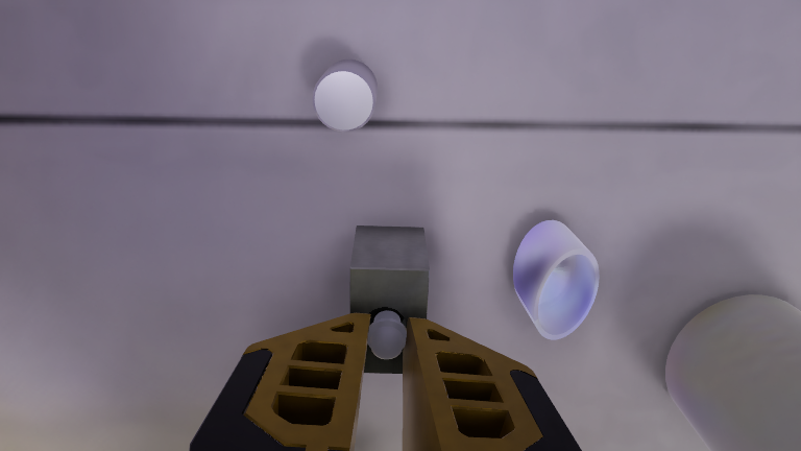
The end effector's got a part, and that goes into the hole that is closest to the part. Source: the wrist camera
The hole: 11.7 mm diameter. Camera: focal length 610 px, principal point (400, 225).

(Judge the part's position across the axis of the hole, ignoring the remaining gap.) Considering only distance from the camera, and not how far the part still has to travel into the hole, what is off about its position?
It is too close to the camera

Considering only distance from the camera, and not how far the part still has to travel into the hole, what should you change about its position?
Move it farther from the camera

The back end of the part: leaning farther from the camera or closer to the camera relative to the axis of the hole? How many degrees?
6 degrees farther
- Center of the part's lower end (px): (387, 321)
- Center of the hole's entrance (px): (384, 326)
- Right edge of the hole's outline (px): (406, 326)
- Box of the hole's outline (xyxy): [363, 307, 405, 344]
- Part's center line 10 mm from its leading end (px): (386, 344)
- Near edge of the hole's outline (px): (385, 307)
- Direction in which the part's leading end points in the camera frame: [-0.01, -0.45, 0.89]
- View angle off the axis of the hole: 30 degrees

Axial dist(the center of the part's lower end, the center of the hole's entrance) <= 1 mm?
Yes
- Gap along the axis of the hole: 1 mm
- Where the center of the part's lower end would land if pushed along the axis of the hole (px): (387, 320)
